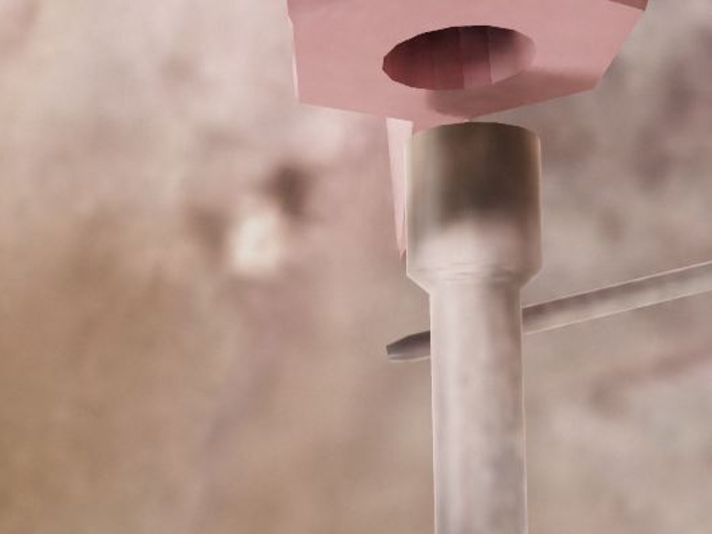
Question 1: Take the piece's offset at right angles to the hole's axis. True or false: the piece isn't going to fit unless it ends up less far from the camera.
True

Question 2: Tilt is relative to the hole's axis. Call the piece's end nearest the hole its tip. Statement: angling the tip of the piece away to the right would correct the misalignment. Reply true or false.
false
